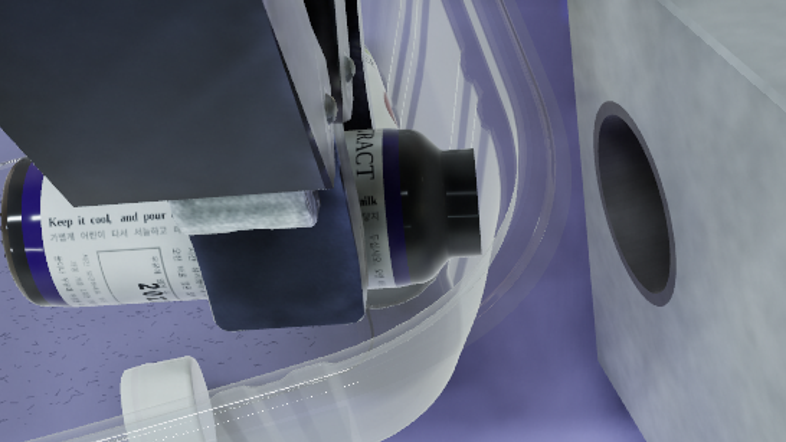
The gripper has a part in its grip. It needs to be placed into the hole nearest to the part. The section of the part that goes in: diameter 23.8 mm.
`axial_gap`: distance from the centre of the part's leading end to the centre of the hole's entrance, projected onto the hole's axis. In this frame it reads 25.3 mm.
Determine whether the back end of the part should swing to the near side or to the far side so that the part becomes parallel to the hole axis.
Near side
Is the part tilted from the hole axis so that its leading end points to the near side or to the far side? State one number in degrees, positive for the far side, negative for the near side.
-8.3
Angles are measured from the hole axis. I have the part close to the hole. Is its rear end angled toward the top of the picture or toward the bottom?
Top
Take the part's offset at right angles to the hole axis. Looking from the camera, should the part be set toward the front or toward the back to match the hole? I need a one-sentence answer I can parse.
It should be set toward the back.
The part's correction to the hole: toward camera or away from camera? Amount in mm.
Away from camera, 9.9 mm.
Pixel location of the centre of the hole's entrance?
(632, 204)
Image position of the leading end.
(478, 202)
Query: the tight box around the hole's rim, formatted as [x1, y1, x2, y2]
[598, 114, 670, 292]
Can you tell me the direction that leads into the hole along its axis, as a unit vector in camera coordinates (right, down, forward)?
[0.96, -0.27, 0.05]
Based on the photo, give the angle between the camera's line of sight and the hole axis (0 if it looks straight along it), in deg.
73.1°
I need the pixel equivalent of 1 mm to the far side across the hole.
1.9
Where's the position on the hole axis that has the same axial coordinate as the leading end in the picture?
(479, 247)
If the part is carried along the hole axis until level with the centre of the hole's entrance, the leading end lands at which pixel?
(640, 157)
